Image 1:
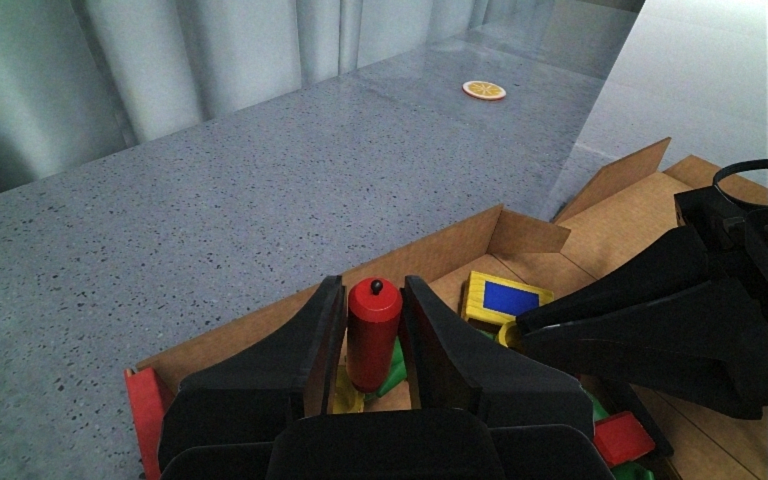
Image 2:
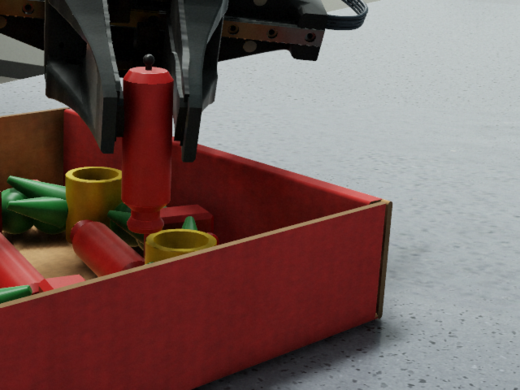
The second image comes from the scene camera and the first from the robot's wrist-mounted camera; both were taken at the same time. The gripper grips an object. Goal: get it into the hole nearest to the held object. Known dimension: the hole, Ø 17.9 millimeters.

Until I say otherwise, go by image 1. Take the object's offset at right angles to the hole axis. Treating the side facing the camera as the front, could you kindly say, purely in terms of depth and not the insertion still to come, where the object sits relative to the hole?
Behind it
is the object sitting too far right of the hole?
yes
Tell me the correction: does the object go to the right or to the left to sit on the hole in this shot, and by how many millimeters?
To the left, 12.4 millimeters
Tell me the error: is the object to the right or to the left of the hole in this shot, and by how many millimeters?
To the right, 12.4 millimeters
